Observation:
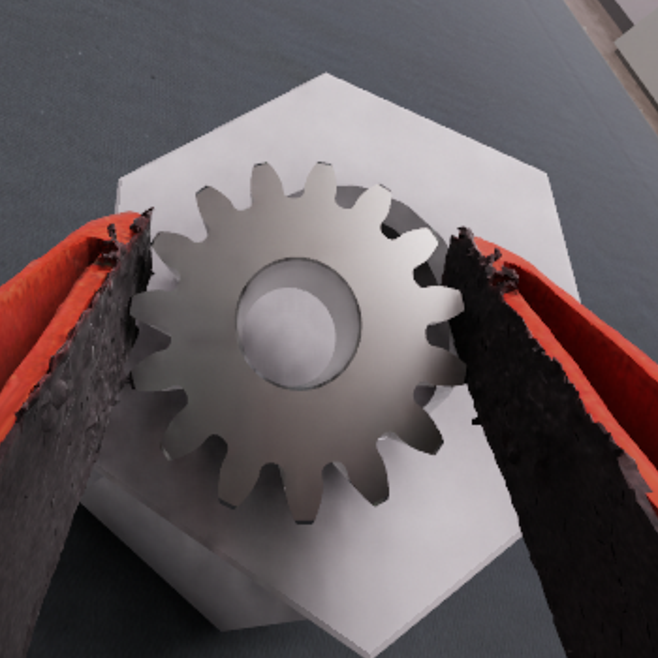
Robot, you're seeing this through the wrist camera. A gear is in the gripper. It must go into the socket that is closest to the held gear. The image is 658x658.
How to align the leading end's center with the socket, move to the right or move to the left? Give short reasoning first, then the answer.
Leading end at (288, 335), socket at (343, 301)
Gap along the axis ≈ 7.1 mm
Pushed straight in, it lands at (287, 342)
Its miss has a component of 57.2 px to the left
Scale that way ≈ 5.72 px/mm
Offset = 57.2 / 5.72 = 10.0 mm
Answer: Right
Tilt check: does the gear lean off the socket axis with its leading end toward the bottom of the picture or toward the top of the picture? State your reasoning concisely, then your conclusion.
Leading end at (288, 335)
20 mm back along its center line: (295, 324)
If it were straight, that would be at (293, 309)
The difference has a component of 15.3 px toward the bottom of the picture
At about 7.82 px/mm, that's 15.3 / 7.82 = 2.0 mm
Its rear end leans asin(2.0 / 20) = 6° that way, so its leading end points toward the top of the picture
Answer: Up
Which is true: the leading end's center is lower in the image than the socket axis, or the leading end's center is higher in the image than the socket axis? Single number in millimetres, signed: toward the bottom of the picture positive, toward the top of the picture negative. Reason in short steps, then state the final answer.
Leading end at (288, 335), socket at (343, 301)
Gap along the axis ≈ 7.1 mm
Pushed straight in, it lands at (287, 342)
Its miss has a component of 41.6 px toward the bottom of the picture
Scale that way ≈ 5.92 px/mm
Offset = 41.6 / 5.92 = 7.0 mm
Answer: +7.0
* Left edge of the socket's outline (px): (216, 301)
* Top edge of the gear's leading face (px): (287, 207)
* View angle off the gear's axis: 5°
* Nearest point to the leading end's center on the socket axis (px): (347, 291)
